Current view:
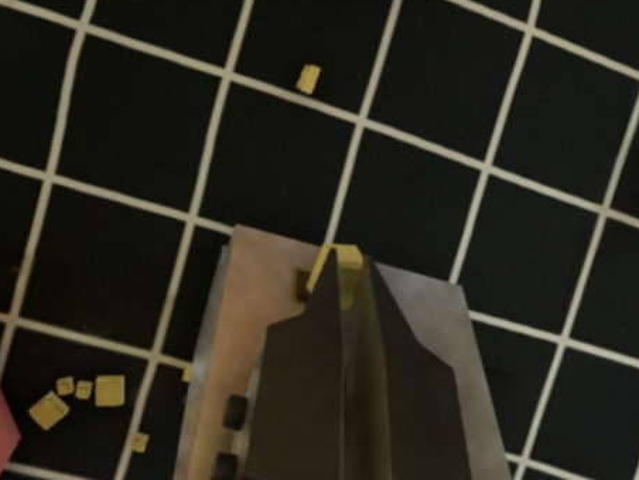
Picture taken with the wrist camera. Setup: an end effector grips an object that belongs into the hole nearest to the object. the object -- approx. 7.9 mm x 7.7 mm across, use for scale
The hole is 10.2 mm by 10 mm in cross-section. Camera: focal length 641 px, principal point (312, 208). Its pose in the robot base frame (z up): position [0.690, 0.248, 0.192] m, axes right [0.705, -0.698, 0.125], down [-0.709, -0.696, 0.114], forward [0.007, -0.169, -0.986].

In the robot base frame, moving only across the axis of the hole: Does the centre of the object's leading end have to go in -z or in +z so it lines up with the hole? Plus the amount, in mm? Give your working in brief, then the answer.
Move right ≈ -2.9 mm, along [0.34, -0.91, 0.23]
Move away from the camera ≈ 2.9 mm, along [0.54, -0.01, -0.84]
z: -2.9 × 0.23 + 2.9 × -0.84 = -3.1 mm
Answer: -z, 3.1 mm
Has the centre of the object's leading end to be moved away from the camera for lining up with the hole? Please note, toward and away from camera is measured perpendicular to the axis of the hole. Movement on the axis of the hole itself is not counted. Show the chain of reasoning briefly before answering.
Leading end at (328, 298), hole at (317, 289)
Gap along the axis ≈ 1.5 mm
Pushed straight in, it lands at (326, 303)
Its miss has a component of 8.7 px toward the camera
Scale that way ≈ 2.95 px/mm
Offset = 8.7 / 2.95 = 2.9 mm
Answer: yes
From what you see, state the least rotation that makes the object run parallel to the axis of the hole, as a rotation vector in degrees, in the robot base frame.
[2, -5, 0]
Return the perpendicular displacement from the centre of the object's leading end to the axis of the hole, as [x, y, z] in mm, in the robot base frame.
[0.6, 2.6, -3.1]
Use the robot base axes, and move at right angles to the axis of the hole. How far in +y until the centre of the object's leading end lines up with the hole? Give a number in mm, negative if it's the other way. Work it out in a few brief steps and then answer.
Move right ≈ -2.9 mm, along [0.34, -0.91, 0.23]
Move away from the camera ≈ 2.9 mm, along [0.54, -0.01, -0.84]
y: -2.9 × -0.91 + 2.9 × -0.01 = 2.6 mm
Answer: 2.6
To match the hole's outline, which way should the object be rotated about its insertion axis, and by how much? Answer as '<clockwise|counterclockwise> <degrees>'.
clockwise 21
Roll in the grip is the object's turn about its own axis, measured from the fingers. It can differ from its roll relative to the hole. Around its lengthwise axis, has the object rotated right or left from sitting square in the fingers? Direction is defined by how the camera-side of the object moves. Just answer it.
right
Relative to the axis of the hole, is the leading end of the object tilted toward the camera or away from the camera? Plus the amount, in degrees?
toward, 5°
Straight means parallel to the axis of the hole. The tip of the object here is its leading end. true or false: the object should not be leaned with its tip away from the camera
false
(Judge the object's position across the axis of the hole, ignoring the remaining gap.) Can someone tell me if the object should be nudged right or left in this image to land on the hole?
It should be nudged left.
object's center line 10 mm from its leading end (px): (344, 261)
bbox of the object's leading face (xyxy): [306, 286, 350, 311]
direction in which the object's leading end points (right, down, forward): [-0.32, 0.83, 0.47]
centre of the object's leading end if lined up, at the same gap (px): (319, 284)
